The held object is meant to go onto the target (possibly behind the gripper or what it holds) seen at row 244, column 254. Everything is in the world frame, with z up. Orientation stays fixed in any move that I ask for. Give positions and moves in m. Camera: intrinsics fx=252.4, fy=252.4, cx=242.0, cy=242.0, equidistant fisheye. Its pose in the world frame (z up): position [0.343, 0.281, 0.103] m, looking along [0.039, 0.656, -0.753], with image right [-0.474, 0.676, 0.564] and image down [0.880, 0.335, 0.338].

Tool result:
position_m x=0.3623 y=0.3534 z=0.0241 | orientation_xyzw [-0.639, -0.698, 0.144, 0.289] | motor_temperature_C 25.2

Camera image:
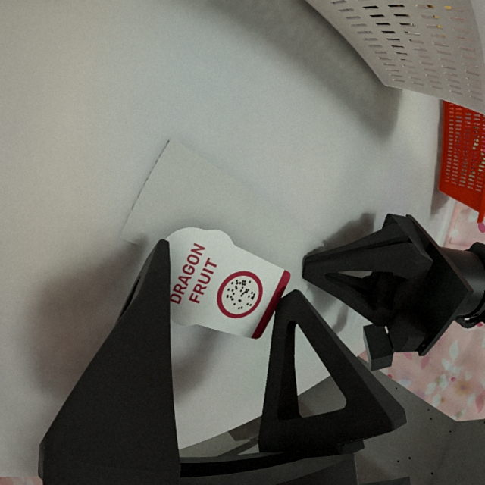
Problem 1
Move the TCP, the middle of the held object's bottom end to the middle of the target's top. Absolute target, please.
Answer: x=0.3390 y=0.3774 z=0.0041
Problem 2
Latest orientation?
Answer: [-0.639, -0.698, 0.144, 0.289]
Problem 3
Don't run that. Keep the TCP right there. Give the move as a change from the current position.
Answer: x=0.0000 y=0.0000 z=0.0000
